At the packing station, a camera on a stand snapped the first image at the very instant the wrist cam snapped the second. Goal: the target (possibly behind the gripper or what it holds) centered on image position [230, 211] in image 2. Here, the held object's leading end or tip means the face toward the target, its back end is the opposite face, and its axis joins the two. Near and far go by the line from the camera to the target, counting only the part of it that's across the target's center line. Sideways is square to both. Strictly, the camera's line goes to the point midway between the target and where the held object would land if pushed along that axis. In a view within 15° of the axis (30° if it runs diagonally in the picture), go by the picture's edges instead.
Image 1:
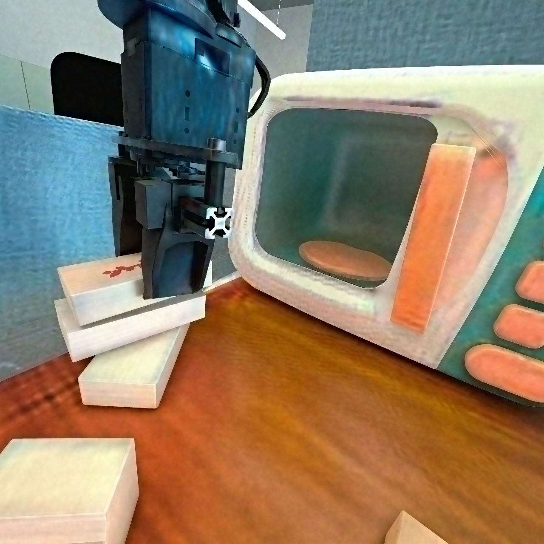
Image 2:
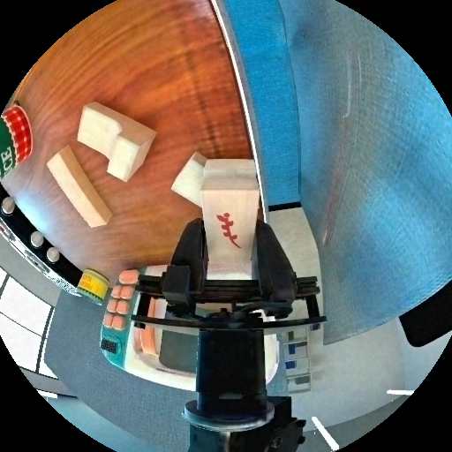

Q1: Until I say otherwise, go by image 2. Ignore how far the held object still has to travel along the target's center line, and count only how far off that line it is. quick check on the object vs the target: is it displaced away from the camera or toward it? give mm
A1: away from the camera, 3.9 mm

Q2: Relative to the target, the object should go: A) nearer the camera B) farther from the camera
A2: A

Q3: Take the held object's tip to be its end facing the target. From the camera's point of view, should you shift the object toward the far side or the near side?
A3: The near side

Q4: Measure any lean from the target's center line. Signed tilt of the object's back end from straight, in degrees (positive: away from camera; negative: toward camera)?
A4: -4°

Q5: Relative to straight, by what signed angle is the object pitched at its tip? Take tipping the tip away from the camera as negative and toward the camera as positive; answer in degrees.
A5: -4°
